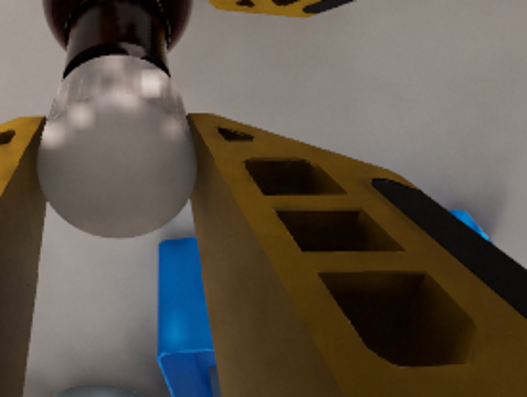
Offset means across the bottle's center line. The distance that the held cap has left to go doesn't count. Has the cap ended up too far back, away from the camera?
Yes
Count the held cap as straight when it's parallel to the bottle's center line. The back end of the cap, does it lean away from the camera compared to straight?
No
